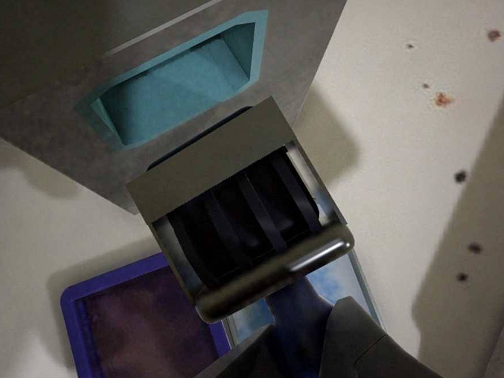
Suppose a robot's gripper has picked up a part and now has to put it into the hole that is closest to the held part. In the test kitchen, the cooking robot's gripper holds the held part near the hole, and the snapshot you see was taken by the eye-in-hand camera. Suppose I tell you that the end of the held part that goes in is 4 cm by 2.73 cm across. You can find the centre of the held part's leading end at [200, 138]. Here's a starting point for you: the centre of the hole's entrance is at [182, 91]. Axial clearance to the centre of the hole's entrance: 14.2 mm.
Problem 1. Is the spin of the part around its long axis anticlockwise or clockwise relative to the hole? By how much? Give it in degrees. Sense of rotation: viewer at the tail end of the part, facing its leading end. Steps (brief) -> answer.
Across its leading end, its midline runs from [149, 169] to [252, 106]
Matched to the hole, that would run from [146, 167] to [252, 110]
So it's rolled about 12° anticlockwise
Final answer: anticlockwise, 12°
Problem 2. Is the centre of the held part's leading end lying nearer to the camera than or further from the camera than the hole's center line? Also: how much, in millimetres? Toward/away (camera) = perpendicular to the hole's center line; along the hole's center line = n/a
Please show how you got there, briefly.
Leading end at [200, 138], hole at [182, 91]
Gap along the axis ≈ 14.2 mm
Pushed straight in, it lands at [175, 95]
Its miss has a component of 0.5 px further from the camera
Scale that way ≈ 1.87 px/mm
Offset = 0.5 / 1.87 = 0.3 mm
Final answer: further, 0.3 mm
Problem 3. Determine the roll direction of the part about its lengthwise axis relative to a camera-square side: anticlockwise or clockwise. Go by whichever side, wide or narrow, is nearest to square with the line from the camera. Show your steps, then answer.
Across its leading end, its midline runs from [149, 169] to [252, 106]
Square to the camera, that would run from [147, 168] to [252, 108]
So it's rolled about 6° anticlockwise
Final answer: anticlockwise
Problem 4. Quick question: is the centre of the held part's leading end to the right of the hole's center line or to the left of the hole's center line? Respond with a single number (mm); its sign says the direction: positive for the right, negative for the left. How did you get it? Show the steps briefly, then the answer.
Leading end at [200, 138], hole at [182, 91]
Gap along the axis ≈ 14.2 mm
Pushed straight in, it lands at [175, 95]
Its miss has a component of 8.4 px to the left
Scale that way ≈ 3.66 px/mm
Offset = 8.4 / 3.66 = 2.3 mm
Final answer: -2.3
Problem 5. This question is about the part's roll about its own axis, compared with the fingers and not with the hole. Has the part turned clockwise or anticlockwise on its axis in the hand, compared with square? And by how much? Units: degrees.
clockwise, 16°
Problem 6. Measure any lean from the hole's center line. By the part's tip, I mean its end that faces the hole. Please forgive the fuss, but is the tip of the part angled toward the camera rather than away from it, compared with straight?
Yes
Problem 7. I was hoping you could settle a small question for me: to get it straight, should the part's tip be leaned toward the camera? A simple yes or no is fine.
No
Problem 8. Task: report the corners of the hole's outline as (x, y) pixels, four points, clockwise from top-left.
[85, 100], [256, 14], [249, 84], [126, 148]
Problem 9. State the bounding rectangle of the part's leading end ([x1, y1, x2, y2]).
[139, 98, 254, 170]
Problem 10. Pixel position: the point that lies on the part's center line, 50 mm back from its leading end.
[296, 306]
